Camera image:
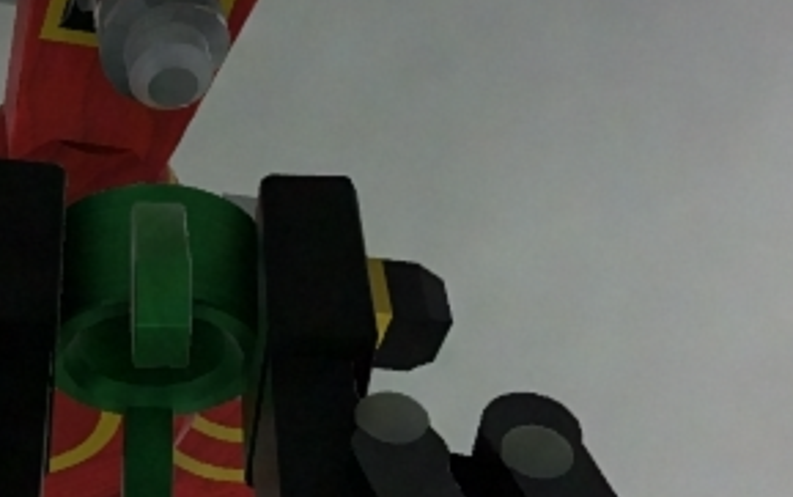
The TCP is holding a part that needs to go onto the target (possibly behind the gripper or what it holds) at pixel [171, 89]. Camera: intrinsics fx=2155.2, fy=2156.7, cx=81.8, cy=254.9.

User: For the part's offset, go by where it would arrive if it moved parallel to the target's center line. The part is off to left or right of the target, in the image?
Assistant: Left
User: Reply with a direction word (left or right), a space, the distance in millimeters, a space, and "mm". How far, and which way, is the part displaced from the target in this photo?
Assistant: left 3.1 mm
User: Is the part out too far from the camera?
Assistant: Yes
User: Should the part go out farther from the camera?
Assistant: No
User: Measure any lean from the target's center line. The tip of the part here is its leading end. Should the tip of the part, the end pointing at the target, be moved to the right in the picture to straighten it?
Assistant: No
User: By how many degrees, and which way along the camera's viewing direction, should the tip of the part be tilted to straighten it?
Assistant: 10° away from the camera
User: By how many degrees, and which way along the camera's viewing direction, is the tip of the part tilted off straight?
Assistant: 10° toward the camera
